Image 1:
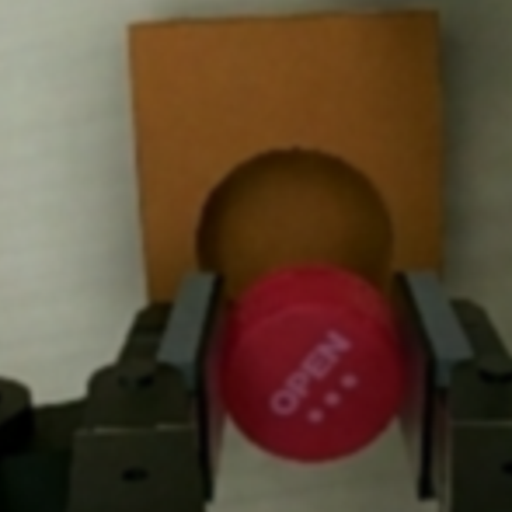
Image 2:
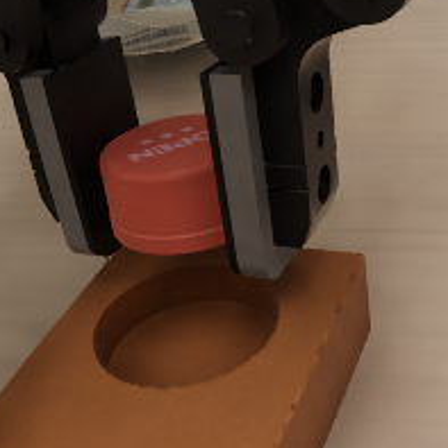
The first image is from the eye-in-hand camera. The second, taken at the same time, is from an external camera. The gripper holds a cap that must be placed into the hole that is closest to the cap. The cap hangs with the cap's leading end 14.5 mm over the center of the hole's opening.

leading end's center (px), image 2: [189, 214]
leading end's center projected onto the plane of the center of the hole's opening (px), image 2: [204, 276]
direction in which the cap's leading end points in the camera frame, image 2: [0.11, 0.81, 0.57]

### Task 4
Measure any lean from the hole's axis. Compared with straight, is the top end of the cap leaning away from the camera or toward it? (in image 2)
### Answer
Away

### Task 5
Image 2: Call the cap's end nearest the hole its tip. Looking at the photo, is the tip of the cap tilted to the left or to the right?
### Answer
To the left.

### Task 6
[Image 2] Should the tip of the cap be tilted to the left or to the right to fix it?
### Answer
The tip should be tilted to the right.
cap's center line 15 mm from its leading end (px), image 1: [312, 388]

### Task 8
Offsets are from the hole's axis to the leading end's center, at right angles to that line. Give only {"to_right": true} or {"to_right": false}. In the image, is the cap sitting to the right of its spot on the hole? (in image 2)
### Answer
{"to_right": true}

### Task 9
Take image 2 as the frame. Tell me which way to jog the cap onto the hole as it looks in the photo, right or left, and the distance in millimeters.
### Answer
Left, 5.8 millimeters
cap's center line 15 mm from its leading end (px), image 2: [176, 140]
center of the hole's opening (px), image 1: [294, 246]
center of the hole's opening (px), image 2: [184, 320]
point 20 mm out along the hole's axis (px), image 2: [159, 229]
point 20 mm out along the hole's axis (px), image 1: [296, 280]
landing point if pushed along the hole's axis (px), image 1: [308, 317]
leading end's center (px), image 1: [310, 346]

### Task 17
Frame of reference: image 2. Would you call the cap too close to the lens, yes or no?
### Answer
No

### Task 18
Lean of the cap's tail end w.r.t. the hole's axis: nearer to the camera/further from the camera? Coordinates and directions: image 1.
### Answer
further

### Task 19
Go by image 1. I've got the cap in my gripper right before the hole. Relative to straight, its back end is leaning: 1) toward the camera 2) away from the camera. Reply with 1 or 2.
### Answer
2

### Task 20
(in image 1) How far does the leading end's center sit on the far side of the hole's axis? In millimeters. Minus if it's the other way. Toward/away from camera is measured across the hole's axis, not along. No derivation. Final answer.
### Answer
13.3
